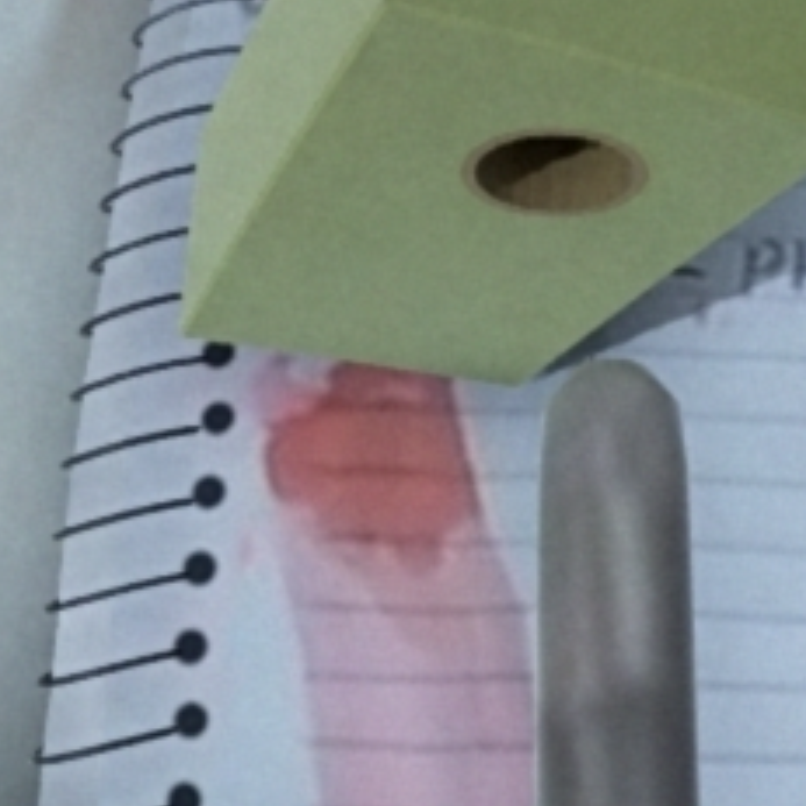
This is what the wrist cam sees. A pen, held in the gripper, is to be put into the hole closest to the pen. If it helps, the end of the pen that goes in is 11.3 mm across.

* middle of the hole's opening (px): [554, 174]
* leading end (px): [611, 367]
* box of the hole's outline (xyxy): [473, 134, 635, 211]
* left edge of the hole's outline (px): [473, 175]
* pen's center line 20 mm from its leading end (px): [615, 621]
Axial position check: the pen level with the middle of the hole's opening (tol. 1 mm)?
no
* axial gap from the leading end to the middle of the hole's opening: 13.9 mm
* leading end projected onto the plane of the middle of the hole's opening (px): [612, 206]
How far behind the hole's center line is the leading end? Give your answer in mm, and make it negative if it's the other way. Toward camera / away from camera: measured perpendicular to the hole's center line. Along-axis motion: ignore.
5.2
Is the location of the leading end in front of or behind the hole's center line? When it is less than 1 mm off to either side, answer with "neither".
behind
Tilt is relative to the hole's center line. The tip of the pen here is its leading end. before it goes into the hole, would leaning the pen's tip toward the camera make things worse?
no
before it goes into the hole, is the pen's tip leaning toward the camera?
no
